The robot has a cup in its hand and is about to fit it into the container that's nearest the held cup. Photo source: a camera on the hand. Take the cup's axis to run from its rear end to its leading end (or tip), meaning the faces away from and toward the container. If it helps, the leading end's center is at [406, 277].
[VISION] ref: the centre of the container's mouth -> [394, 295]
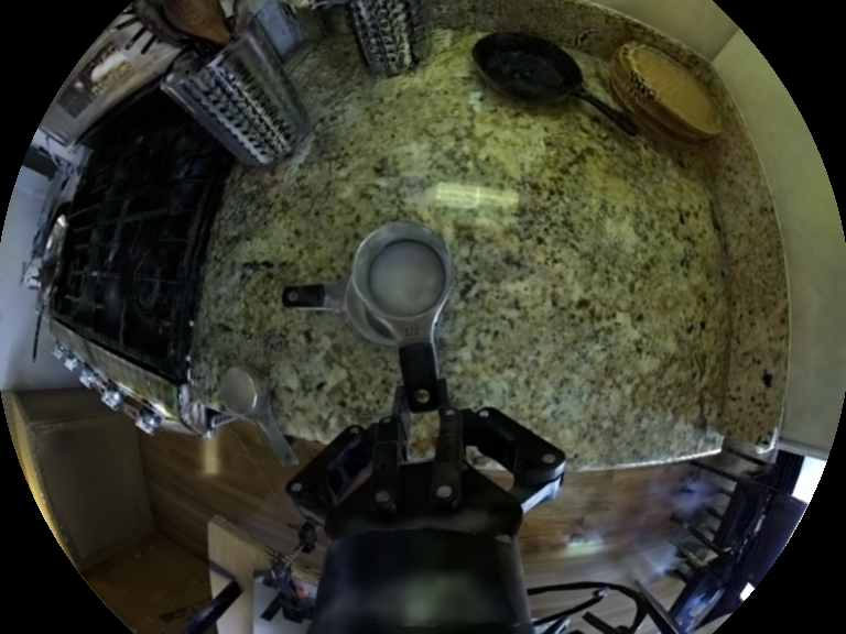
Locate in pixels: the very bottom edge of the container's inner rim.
[393, 345]
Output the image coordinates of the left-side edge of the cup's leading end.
[367, 278]
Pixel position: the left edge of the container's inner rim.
[346, 296]
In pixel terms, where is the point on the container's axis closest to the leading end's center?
[392, 293]
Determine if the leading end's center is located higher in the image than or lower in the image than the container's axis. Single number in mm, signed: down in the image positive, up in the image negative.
-12.7
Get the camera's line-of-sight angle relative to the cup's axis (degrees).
10
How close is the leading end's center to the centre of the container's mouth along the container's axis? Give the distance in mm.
Hard to tell when looking along the axis: probably 7 to 33 mm. A side view would settle it.
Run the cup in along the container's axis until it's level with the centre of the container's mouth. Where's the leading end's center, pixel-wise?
[408, 280]
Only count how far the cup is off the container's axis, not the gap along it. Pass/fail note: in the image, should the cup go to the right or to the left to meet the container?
To the left
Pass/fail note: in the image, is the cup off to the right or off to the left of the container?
Off to the right
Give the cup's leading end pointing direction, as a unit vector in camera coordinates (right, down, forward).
[0.04, 0.02, 1.00]
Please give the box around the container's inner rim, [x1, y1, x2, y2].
[346, 247, 444, 345]
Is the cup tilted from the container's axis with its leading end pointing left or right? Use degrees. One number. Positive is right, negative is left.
-2
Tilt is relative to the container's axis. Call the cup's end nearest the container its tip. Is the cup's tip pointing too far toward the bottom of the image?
No
